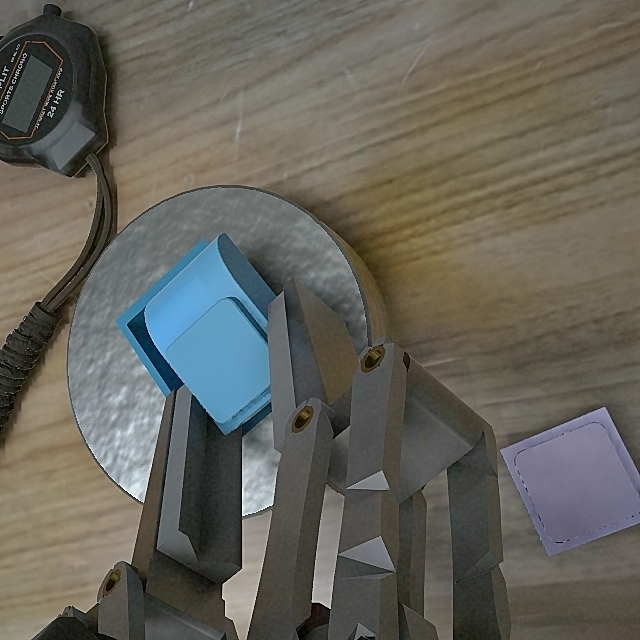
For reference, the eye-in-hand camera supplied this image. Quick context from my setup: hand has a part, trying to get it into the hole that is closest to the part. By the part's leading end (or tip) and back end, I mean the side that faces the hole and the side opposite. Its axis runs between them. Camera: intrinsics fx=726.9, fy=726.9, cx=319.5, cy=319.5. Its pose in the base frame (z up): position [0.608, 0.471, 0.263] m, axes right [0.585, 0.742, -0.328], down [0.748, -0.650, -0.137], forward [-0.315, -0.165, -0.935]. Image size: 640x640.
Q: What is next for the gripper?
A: Tilt the part's back end 14 deg toward the top of the picture and 6 deg away from the viewer, pivoting on its leading end. Roll it 2 deg anticlockwise, as seen from its back end. Move the part 9.0 mm toward the bottom of the picture and 15.4 mm away from the viewer. Then slide it straight in.
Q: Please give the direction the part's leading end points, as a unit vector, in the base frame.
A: [-0.23, 0.14, -0.96]
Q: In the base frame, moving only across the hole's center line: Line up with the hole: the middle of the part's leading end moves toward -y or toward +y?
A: -y
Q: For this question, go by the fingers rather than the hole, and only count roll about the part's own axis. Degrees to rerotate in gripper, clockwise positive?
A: -2°
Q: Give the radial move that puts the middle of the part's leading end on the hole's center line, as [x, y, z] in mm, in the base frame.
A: [-6.9, -16.4, 0.0]
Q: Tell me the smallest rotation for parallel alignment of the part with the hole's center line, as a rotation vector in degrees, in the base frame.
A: [-8, -14, 0]
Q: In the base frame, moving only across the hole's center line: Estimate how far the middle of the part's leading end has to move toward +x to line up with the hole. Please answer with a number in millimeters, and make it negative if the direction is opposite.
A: -6.9
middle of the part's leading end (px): [238, 326]
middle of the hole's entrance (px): [206, 348]
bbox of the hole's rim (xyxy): [126, 252, 295, 449]
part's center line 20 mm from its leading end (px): [210, 336]
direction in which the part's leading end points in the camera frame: [0.28, -0.13, 0.95]
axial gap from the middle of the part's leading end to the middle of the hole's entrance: 12.7 mm
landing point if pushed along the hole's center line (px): [255, 331]
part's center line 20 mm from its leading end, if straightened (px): [206, 317]
